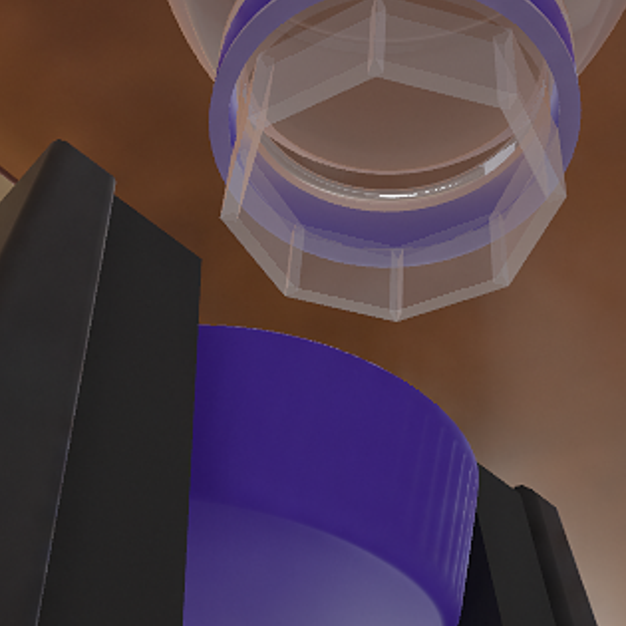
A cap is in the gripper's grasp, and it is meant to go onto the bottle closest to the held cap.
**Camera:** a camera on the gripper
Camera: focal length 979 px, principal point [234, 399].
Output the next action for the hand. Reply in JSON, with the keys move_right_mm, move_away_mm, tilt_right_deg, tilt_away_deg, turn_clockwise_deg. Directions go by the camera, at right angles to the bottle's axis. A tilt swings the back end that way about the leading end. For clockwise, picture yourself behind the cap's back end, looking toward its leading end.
{"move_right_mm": 8.4, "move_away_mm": -8.6, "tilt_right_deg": 5, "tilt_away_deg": -3, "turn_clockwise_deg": 0}
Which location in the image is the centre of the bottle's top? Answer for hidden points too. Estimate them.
[386, 207]
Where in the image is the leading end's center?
[258, 458]
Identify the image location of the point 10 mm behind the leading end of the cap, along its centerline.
[232, 578]
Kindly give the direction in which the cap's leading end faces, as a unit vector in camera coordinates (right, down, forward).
[0.20, -0.82, 0.54]
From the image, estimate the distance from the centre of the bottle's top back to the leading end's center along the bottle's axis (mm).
19.4 mm
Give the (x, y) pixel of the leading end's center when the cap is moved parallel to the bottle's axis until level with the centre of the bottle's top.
[280, 275]
